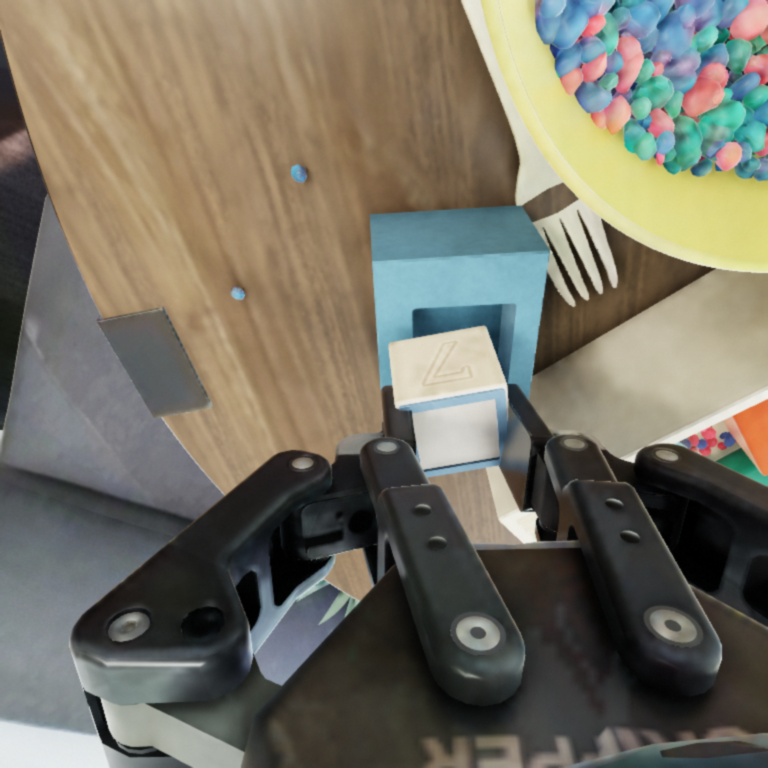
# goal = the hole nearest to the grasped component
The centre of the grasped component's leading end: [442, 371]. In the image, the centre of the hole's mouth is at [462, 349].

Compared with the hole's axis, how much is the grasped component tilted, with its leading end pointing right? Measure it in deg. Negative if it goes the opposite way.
-1

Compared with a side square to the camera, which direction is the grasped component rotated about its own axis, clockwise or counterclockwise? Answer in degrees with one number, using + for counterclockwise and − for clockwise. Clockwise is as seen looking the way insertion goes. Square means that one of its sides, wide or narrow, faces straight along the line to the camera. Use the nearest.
-4

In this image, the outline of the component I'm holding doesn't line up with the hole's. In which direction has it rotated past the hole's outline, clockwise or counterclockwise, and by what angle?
Counterclockwise, 8°.

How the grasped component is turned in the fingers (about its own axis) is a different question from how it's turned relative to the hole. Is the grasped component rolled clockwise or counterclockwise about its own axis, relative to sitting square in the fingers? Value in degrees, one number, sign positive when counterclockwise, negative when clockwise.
+12

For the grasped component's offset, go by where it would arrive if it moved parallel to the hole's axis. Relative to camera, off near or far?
Near

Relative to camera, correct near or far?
Far

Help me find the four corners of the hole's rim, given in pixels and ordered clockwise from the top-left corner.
[412, 308], [517, 302], [507, 385], [413, 391]

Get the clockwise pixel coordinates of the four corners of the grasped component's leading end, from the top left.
[387, 341], [485, 322], [492, 398], [403, 414]

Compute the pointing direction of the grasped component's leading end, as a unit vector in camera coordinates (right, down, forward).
[-0.06, -0.62, 0.78]

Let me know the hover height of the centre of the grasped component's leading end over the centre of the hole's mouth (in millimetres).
13.0

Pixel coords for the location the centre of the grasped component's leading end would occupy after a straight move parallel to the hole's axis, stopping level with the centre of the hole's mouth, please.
[437, 348]

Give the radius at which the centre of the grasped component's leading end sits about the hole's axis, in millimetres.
8.5
